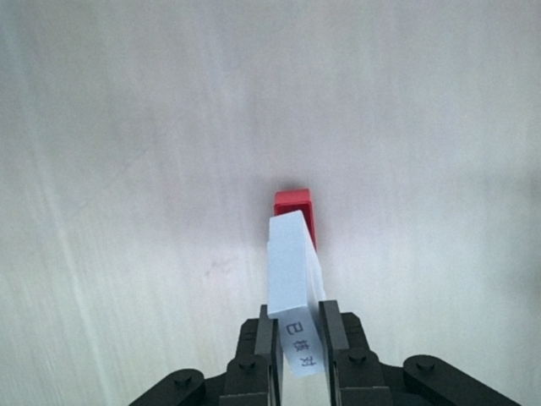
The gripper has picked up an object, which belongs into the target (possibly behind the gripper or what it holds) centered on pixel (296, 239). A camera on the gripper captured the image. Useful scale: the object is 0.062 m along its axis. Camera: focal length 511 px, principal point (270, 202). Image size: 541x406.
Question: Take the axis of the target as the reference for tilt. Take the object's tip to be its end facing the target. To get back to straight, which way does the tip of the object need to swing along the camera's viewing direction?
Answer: Away from the camera
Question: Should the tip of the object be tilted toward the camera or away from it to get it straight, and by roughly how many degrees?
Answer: Away from the camera, 13°
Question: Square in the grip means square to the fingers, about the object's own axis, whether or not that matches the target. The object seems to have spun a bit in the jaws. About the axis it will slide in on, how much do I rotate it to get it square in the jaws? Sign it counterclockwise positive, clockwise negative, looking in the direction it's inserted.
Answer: -13°
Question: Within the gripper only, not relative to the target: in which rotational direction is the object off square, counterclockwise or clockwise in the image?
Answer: Counterclockwise
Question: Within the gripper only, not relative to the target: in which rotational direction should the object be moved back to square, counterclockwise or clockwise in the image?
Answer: Clockwise
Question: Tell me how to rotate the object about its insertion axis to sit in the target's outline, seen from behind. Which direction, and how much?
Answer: Clockwise, 11 degrees
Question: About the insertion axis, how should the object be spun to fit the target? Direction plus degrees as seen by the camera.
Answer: CW 11°
